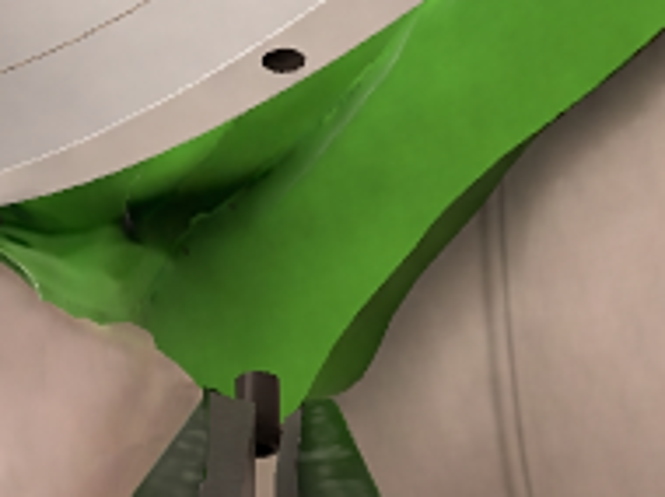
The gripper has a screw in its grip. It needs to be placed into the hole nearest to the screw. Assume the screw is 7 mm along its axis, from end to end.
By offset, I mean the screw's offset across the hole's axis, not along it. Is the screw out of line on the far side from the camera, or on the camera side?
On the far side from the camera, 4 mm.
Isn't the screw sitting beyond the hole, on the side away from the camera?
Yes
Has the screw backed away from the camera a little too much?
Yes
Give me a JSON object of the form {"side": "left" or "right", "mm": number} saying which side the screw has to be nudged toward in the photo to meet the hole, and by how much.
{"side": "right", "mm": 3}
